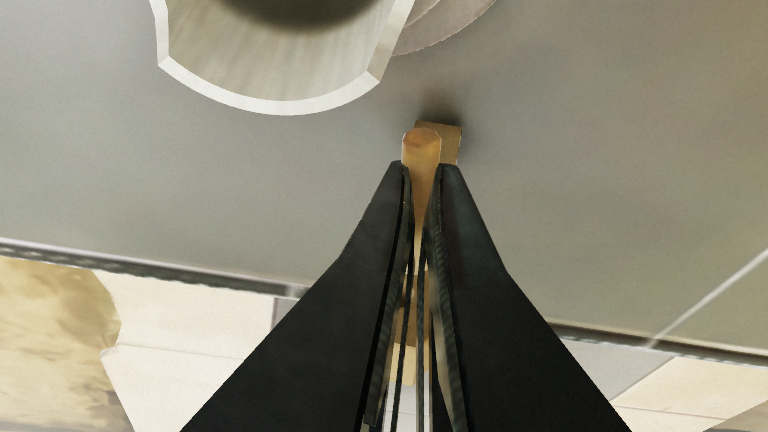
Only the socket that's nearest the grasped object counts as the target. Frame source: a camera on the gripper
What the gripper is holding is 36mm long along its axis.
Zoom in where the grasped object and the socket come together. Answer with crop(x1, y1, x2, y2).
crop(290, 130, 530, 370)
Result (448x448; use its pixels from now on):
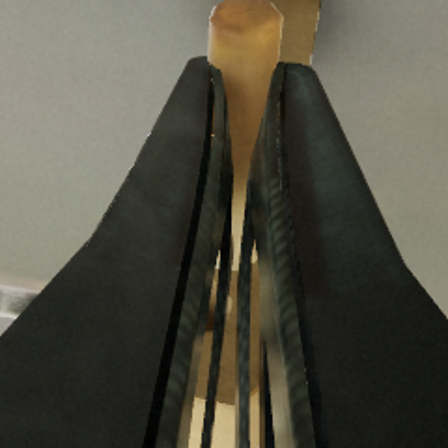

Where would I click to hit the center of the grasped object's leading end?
(229, 252)

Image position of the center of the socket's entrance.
(198, 303)

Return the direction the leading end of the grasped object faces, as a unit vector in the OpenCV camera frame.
[-0.01, 0.72, 0.69]

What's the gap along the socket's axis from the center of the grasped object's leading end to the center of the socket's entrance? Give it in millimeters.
16.4 mm

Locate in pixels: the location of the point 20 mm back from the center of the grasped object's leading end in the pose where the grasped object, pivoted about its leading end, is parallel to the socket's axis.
(240, 145)

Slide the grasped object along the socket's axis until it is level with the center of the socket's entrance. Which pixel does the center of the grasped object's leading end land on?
(222, 322)

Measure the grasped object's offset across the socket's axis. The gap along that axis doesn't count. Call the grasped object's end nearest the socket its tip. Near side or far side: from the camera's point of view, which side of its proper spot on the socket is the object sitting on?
Near side

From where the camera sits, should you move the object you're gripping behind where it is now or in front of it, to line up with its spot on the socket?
Behind

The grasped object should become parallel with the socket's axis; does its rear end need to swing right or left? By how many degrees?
1° right

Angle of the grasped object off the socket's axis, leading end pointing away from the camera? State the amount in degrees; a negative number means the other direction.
-5

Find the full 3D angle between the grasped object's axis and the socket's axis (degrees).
5
